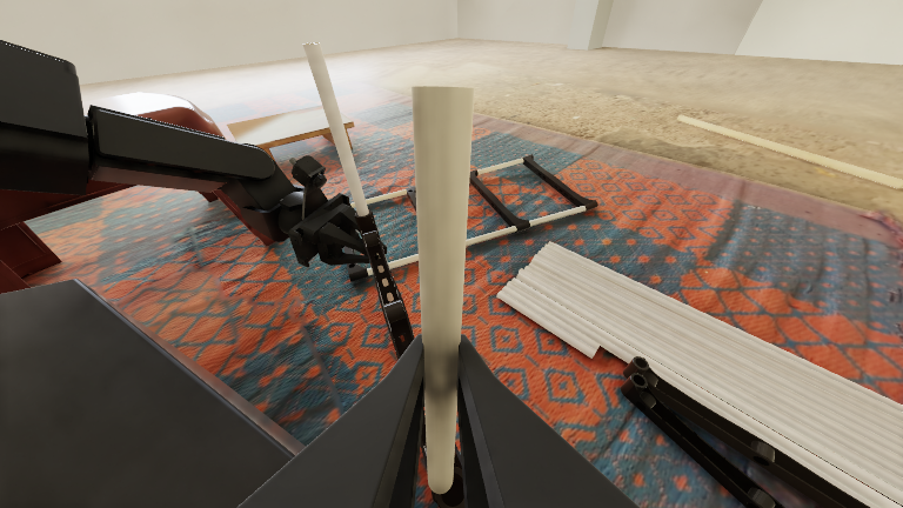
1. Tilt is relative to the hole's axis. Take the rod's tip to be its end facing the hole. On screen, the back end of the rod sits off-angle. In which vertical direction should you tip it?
Down
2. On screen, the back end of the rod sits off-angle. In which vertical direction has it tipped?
Up
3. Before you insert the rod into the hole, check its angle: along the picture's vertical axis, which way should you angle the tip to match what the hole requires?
Up
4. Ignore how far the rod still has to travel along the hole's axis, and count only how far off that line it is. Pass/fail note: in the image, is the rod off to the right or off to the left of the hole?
Off to the left
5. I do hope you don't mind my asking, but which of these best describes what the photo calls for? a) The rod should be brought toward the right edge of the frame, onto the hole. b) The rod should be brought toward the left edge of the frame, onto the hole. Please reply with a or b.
a
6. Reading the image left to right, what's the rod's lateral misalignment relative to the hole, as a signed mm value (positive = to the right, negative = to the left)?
-6.3 mm
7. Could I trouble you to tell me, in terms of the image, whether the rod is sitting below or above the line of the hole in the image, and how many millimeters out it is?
Above, 4.1 mm
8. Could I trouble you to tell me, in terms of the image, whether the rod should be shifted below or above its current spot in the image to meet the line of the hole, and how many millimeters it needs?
Below, 4.1 mm
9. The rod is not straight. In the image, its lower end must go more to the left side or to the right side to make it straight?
right
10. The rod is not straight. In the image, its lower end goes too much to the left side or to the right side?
left
